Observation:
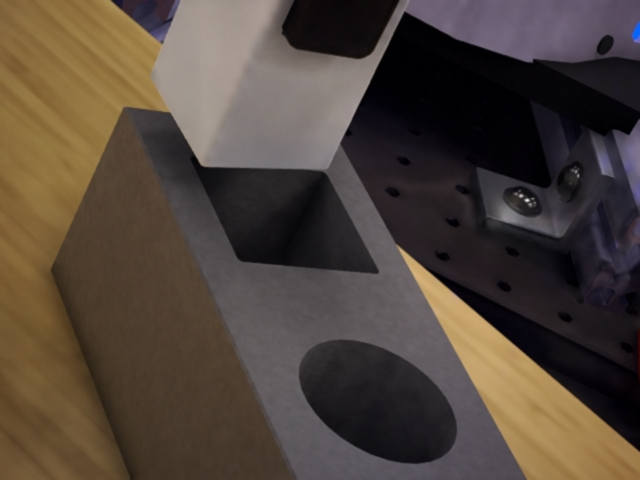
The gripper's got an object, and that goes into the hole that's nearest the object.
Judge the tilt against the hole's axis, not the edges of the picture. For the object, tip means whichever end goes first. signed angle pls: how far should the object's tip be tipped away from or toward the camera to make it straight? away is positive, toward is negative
-2°

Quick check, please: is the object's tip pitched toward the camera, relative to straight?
No

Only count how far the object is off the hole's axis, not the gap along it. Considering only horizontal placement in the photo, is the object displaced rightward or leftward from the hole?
It's displaced leftward.

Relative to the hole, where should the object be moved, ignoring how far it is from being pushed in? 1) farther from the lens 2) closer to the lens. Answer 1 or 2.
2

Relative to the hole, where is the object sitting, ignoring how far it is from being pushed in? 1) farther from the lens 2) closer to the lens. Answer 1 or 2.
1

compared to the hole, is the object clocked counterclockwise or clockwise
counterclockwise

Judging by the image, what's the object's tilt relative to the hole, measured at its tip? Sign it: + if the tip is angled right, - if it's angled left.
2°

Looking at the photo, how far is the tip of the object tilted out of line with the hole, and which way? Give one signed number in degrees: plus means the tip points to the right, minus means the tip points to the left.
2°
